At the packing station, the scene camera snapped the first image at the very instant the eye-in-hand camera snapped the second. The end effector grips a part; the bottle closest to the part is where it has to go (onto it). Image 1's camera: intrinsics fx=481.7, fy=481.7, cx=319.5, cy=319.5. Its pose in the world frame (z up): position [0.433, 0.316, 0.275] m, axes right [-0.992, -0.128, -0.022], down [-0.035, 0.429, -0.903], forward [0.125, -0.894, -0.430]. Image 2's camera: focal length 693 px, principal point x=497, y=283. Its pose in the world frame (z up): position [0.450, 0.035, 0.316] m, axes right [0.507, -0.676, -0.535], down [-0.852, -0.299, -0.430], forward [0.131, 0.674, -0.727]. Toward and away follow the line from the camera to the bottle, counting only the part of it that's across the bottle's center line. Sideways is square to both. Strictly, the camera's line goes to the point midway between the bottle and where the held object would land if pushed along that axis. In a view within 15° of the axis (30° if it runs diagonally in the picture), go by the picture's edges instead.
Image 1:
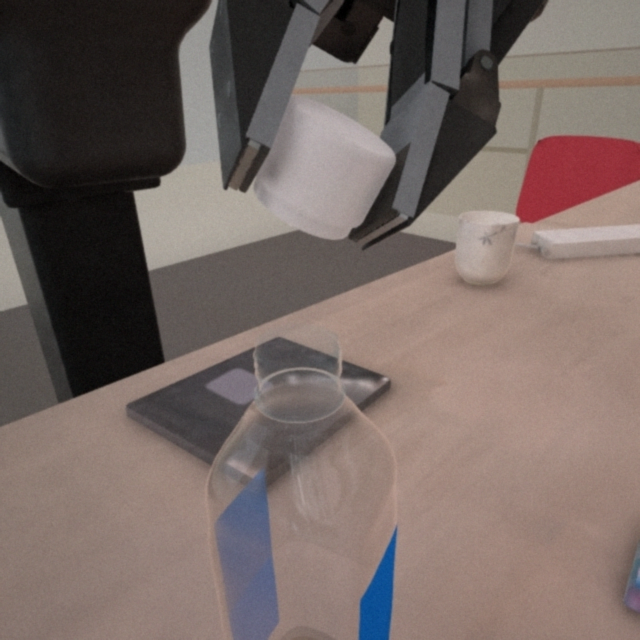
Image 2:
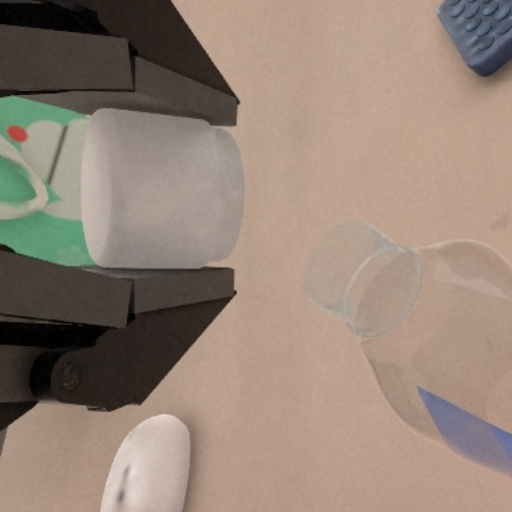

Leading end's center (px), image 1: x=301, y=209
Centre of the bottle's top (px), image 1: x=297, y=348
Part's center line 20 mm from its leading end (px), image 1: x=335, y=141
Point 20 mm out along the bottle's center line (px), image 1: x=294, y=286
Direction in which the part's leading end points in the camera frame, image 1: [-0.45, 0.74, 0.50]
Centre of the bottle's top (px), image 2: x=342, y=264
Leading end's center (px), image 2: x=220, y=195
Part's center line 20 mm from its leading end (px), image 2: x=120, y=189
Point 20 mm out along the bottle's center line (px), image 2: x=286, y=228
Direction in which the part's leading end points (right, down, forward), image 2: [0.76, -0.01, 0.65]
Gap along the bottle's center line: 40.9 mm
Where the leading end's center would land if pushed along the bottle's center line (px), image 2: x=348, y=276
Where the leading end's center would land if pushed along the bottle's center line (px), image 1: x=306, y=340
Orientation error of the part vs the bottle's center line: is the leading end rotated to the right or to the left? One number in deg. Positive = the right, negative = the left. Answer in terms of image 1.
-27
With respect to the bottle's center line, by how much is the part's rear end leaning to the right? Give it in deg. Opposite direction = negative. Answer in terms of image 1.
27
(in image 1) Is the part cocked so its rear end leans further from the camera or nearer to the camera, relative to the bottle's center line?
Nearer
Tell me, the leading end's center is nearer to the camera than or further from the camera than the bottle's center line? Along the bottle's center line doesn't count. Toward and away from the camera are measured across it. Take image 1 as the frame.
Further
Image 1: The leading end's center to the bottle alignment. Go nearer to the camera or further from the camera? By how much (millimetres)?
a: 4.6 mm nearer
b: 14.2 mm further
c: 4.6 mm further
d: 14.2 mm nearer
a
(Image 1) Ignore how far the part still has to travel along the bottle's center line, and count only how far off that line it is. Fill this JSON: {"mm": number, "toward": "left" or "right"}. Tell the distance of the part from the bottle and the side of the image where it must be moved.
{"mm": 2.9, "toward": "left"}
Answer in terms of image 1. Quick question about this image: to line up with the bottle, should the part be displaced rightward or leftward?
It should be displaced leftward.
